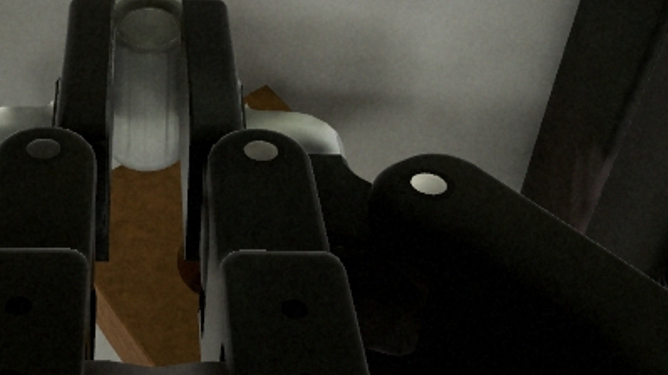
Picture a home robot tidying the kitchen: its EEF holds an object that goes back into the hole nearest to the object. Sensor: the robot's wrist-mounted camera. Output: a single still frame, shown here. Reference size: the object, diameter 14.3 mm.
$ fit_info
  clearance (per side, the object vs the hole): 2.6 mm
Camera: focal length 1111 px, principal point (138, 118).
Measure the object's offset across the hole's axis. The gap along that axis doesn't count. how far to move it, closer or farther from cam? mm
farther, 3.5 mm
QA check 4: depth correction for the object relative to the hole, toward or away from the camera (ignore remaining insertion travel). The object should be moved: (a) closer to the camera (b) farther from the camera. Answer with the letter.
b
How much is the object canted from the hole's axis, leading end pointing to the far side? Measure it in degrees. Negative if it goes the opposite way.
0
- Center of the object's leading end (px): (146, 139)
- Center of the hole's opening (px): (224, 258)
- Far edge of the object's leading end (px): (143, 107)
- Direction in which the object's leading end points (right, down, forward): [-0.01, 0.65, 0.76]
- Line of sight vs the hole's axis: 33 degrees
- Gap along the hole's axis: 45.7 mm
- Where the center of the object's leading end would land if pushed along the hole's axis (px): (169, 280)
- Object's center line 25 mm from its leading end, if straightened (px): (130, 37)
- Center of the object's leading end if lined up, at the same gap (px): (211, 115)
